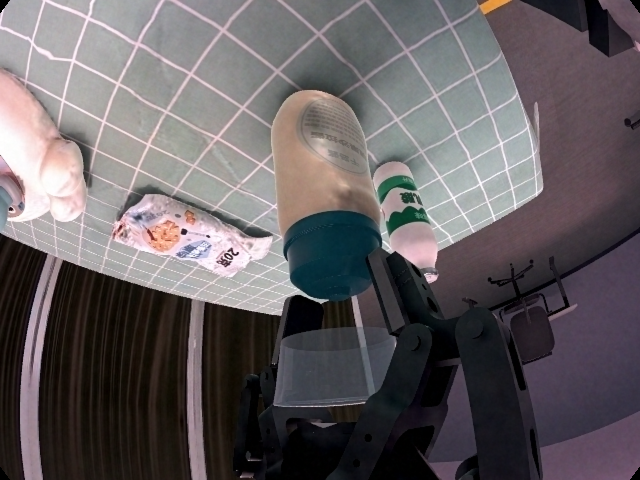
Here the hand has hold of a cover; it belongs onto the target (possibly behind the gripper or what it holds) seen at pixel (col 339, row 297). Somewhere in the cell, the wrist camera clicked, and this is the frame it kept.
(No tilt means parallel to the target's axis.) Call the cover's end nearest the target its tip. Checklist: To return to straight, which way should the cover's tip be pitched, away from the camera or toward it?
The tip should be pitched 2° toward the camera.

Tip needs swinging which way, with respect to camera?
Toward the camera.

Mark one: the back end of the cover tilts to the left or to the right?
left

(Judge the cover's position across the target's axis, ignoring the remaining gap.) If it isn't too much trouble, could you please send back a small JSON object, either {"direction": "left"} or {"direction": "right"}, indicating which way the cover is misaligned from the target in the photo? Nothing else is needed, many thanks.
{"direction": "left"}
